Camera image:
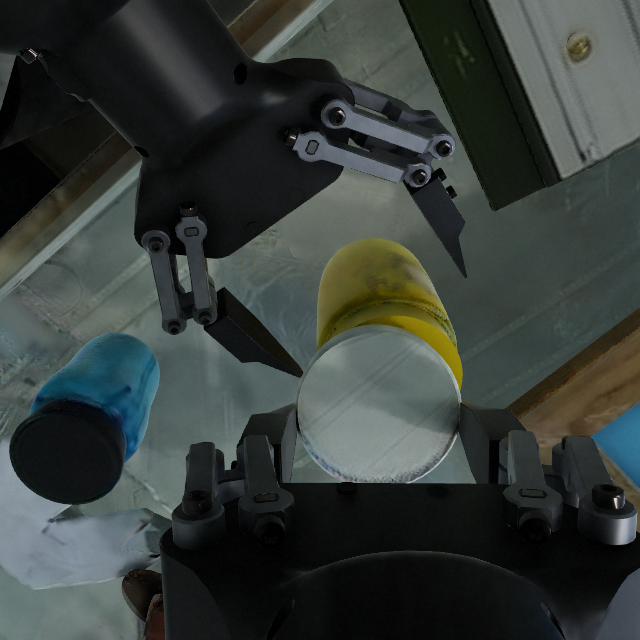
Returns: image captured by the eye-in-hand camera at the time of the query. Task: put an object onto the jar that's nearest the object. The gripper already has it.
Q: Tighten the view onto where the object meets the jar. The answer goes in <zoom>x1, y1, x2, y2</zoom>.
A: <zoom>210, 280, 550, 620</zoom>
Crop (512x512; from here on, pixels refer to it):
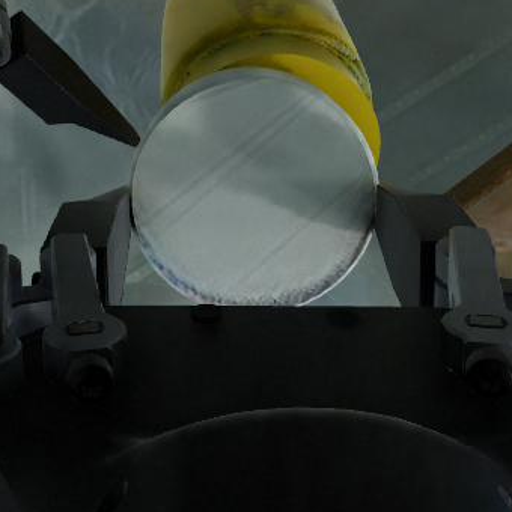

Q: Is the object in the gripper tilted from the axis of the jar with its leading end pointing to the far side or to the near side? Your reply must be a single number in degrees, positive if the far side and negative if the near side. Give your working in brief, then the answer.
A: Leading end at [249, 178]
10 mm back along its center line: [251, 191]
If it were straight, that would be at [252, 200]
The difference has a component of 8.2 px to the near side
At about 3.58 px/mm, that's 8.2 / 3.58 = 2.3 mm
Its tail end leans asin(2.3 / 10) = 13° that way, so its leading end points to the far side
So: +13

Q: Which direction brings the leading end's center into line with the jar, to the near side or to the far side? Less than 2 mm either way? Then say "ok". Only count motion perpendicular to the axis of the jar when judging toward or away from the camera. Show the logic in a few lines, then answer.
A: Leading end at [249, 178], jar at [274, 150]
Gap along the axis ≈ 7.1 mm
Pushed straight on, it lands at [247, 164]
Its miss has a component of 9.9 px to the far side
Scale that way ≈ 3.42 px/mm
Offset = 9.9 / 3.42 = 2.9 mm
So: near side

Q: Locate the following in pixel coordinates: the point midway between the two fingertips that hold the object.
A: [249, 191]

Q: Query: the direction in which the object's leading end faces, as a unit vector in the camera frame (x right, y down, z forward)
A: [0.05, -0.18, 0.98]

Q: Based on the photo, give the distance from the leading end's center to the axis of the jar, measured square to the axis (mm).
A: 7.9 mm
